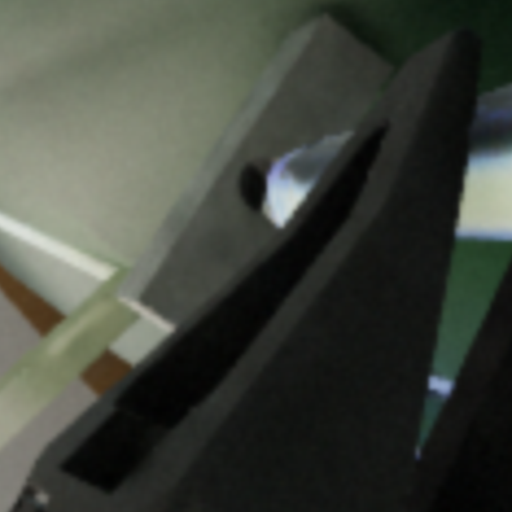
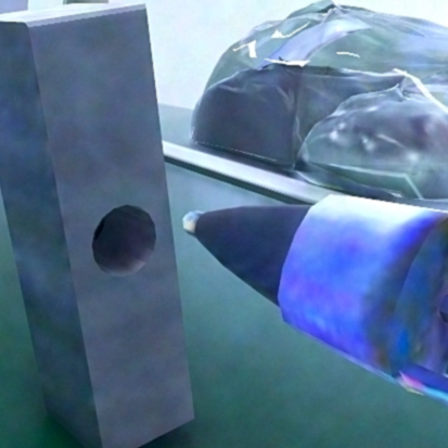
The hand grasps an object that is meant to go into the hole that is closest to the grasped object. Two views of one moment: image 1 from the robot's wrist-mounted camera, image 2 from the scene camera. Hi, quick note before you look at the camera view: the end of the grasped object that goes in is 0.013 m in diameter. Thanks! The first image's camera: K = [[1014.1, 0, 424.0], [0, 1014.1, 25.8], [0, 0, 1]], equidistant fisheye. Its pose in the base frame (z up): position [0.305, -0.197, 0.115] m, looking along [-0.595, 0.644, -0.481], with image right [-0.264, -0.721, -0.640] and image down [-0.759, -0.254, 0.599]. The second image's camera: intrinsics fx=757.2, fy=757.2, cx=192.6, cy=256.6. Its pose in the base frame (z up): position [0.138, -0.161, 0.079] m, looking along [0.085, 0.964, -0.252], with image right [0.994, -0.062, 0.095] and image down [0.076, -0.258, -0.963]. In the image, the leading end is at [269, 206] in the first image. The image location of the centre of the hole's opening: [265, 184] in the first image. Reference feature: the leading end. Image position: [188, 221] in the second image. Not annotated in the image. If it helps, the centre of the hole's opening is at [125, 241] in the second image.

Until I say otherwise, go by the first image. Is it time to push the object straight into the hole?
No. Tilt the object's back end 2 degrees further from the camera, pivoting on its leading end. Move the object 5.2 mm toward the top of the picture and 6.9 mm further from the camera. Then push it straight in.
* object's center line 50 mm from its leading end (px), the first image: [349, 195]
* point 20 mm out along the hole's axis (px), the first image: [293, 180]
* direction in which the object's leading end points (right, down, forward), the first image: [-0.43, 0.20, 0.88]
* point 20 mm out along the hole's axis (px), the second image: [184, 269]
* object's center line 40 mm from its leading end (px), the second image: [373, 281]
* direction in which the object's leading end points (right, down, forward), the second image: [-0.61, -0.23, 0.76]
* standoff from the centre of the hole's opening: 20.3 mm
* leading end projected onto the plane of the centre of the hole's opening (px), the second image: [126, 197]
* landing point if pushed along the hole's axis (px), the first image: [242, 208]
